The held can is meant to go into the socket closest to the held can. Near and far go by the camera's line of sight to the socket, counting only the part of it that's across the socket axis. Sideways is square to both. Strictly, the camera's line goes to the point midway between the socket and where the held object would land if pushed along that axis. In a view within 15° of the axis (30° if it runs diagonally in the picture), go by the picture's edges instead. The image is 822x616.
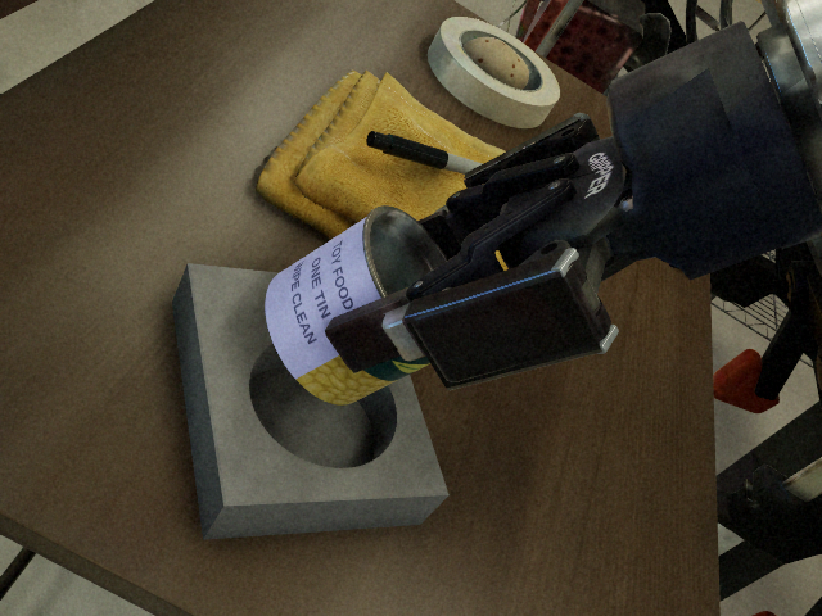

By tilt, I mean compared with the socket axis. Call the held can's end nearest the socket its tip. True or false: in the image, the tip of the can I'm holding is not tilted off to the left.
False
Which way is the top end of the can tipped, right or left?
It's tipped right.
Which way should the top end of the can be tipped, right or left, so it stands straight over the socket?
It should be tipped left.
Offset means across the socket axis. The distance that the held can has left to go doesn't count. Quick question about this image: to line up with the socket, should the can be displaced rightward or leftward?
It should be displaced rightward.
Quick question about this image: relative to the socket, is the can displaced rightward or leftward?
It's displaced leftward.
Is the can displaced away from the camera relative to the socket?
Yes
